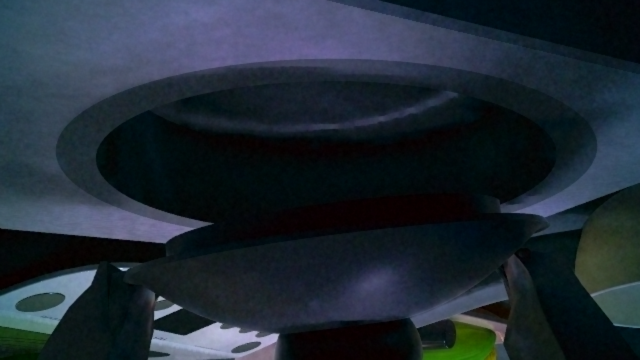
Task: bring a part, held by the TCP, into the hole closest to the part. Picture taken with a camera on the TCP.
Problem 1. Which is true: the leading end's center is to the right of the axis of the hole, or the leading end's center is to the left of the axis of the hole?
Right
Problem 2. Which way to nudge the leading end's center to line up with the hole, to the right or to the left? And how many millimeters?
Left, 0.9 mm
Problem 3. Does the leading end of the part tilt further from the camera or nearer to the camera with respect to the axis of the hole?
Nearer
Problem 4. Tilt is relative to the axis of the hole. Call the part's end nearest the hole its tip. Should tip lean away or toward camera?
away
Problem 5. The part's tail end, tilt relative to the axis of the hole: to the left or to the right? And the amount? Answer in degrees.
Right, 7 degrees
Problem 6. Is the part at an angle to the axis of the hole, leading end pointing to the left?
Yes
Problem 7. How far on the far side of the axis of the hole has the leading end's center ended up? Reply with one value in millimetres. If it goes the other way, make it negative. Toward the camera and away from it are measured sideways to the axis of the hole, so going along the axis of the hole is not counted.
+3.9
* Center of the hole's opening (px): (326, 177)
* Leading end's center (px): (332, 227)
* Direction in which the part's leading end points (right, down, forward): [-0.13, -0.98, 0.18]
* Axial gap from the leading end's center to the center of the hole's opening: 6.2 mm
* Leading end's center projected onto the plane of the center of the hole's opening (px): (332, 185)
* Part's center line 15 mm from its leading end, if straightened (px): (334, 333)
